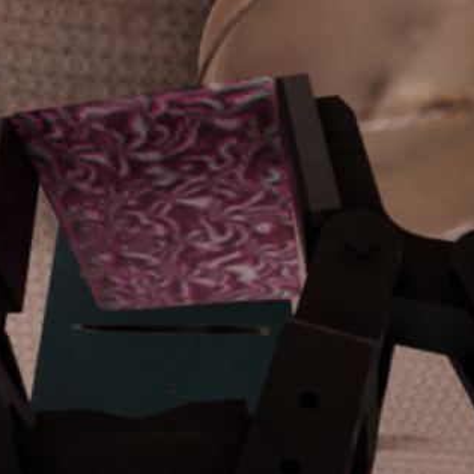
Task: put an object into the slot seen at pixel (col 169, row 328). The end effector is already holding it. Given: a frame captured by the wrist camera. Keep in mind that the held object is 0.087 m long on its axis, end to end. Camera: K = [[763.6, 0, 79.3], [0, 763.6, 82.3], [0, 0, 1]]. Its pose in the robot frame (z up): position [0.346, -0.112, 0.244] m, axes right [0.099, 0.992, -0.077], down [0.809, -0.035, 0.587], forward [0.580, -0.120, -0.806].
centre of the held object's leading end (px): (198, 304)
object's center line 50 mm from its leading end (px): (167, 200)
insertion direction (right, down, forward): [0.10, 0.81, 0.58]
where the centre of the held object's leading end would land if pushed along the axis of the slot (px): (199, 383)
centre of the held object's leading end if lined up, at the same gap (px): (165, 249)
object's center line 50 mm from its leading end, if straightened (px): (196, 173)
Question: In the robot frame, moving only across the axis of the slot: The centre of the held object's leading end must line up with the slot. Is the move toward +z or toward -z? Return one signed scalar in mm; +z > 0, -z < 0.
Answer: -21
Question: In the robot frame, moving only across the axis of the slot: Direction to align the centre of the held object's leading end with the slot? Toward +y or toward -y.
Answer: -y
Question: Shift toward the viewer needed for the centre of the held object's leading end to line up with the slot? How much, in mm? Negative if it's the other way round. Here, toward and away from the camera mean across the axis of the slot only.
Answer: -20
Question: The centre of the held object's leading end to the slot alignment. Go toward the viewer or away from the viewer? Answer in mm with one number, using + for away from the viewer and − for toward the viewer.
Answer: 20
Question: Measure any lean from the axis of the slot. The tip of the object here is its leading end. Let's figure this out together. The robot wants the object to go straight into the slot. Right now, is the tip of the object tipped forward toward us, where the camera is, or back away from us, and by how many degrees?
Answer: Back away from us, 9 degrees.
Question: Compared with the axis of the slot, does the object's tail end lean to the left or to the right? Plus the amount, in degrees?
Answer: left, 8°
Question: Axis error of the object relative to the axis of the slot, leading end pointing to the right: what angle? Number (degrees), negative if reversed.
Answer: 8
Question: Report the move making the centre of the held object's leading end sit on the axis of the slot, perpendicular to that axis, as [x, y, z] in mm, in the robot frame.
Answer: [0.0, -9.1, -20.5]
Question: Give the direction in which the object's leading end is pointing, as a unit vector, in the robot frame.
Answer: [0.98, 0.14, -0.16]
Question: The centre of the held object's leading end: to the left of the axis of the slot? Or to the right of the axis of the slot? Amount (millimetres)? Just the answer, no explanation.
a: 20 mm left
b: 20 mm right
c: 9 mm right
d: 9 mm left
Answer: c
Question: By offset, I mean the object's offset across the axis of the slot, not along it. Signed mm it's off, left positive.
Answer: -9 mm
